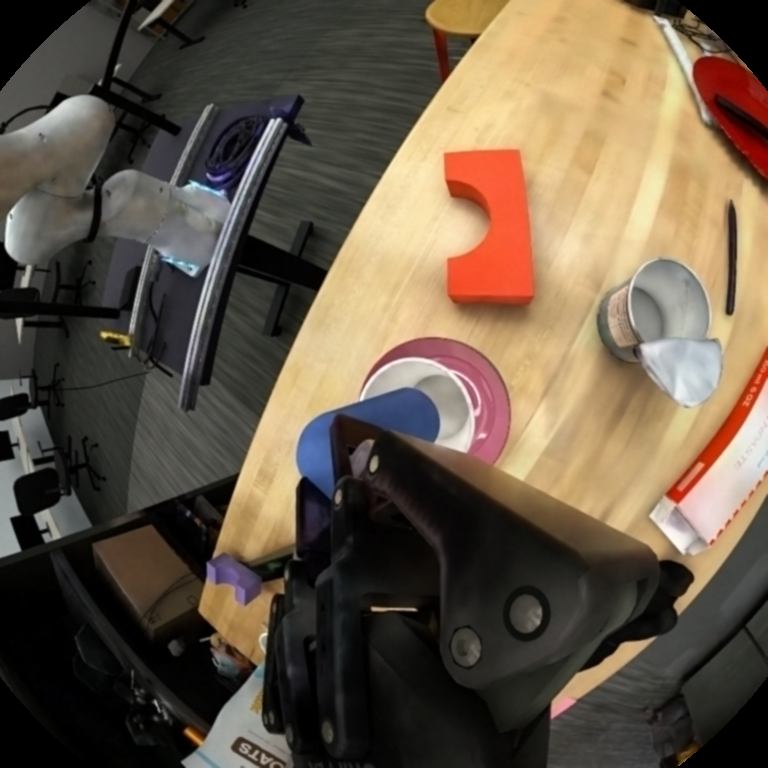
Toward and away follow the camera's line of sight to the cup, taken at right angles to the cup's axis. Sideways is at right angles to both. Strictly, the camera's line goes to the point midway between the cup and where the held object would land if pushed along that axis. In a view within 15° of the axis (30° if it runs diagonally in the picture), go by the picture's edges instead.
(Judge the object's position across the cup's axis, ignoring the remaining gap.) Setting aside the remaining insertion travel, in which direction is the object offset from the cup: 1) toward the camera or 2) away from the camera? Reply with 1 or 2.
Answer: 1
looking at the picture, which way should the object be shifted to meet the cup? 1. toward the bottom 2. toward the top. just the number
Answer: 1
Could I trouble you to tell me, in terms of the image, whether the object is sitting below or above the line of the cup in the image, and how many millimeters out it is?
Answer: Above, 2 mm
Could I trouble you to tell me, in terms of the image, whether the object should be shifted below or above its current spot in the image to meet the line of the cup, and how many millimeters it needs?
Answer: Below, 2 mm
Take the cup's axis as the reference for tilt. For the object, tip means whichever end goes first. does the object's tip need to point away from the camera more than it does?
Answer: yes
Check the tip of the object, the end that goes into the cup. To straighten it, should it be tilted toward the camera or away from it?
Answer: Away from it
